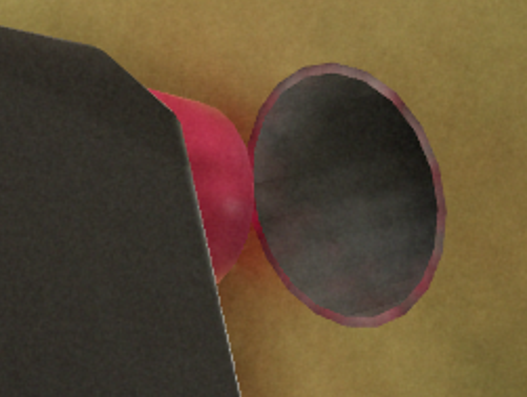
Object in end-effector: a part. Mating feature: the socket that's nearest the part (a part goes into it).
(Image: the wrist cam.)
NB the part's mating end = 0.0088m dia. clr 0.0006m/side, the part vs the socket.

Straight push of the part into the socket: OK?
Not yet. Swing the part's back end 12° down in the image, pivoting on its leading end. Move the part 1.1 mm down in the image and 6.3 mm towards the camera. Then slide it straight in.
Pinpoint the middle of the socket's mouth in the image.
(340, 195)
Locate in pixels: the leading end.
(211, 198)
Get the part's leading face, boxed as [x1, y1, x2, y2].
[151, 104, 278, 293]
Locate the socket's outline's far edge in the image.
(257, 214)
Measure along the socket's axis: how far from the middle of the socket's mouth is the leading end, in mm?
1.2 mm
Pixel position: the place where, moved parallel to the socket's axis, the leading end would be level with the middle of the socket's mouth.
(232, 193)
